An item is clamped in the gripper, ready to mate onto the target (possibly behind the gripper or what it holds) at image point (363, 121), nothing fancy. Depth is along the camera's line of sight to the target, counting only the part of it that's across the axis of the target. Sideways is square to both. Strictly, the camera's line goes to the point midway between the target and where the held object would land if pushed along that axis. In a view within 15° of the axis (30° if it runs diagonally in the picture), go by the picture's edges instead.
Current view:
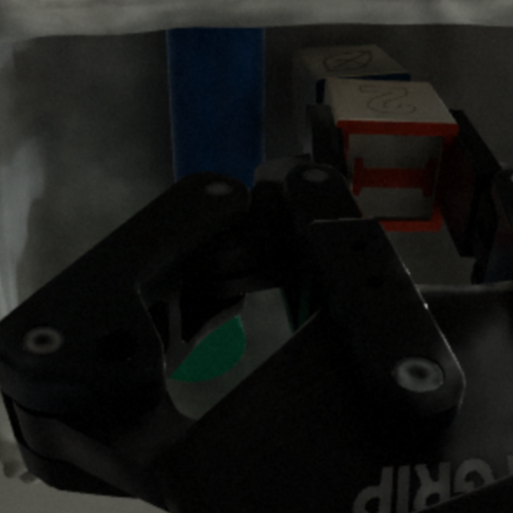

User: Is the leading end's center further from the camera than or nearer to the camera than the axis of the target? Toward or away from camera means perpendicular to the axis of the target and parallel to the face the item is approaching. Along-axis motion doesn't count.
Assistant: Nearer
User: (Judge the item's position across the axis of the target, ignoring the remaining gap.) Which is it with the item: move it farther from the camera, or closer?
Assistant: Move it farther from the camera, 4.3 mm.
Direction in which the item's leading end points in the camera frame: [-0.04, -0.35, 0.94]
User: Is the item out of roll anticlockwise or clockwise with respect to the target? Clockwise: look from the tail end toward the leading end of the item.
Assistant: Clockwise
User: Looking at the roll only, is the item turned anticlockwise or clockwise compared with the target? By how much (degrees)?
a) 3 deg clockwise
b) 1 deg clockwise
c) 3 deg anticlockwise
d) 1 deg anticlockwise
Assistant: a
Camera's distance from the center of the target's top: 20.0 cm
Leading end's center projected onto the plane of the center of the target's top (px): (357, 110)
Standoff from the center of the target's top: 14.1 mm
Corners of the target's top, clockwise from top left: (316, 79), (412, 71), (405, 159), (314, 171)
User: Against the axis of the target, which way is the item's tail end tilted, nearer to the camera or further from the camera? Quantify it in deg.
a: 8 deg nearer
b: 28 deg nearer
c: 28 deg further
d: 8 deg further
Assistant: a
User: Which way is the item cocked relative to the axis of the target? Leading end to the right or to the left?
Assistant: Right
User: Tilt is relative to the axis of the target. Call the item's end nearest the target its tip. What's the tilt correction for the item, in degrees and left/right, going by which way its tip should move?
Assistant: 9° left
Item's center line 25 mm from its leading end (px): (388, 171)
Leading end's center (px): (373, 130)
